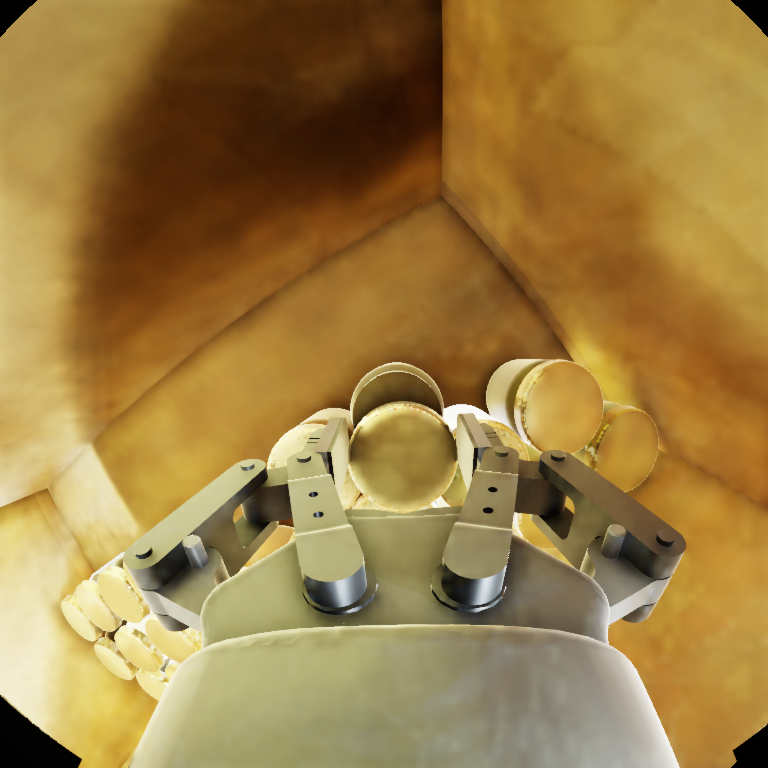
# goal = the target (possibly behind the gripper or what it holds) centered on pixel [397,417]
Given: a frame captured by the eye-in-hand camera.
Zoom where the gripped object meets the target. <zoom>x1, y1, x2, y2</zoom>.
<zoom>280, 340, 520, 580</zoom>
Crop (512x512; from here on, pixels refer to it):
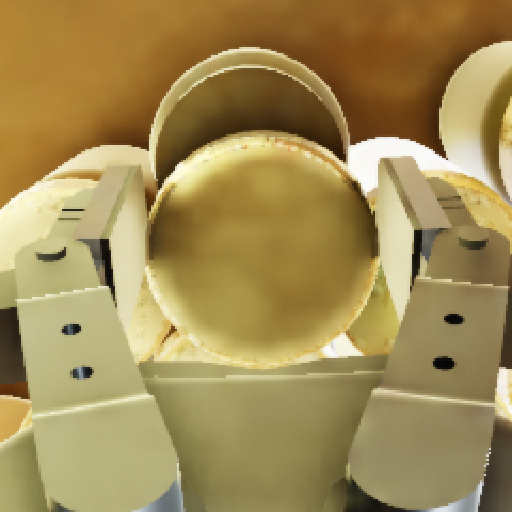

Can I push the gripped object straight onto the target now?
No. Swing the gripped object's rear end 3° toward the bottom of the picture, pivoting on its leading end. Move the gripped object 3 mm left and 17 mm toward the top of the picture. Then push it straight on.
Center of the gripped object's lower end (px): (261, 245)
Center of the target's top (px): (250, 165)
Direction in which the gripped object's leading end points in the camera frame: [0.05, -0.01, 1.00]
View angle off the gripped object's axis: 12°
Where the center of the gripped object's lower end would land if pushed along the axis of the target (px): (261, 239)
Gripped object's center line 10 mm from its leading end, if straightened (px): (262, 258)
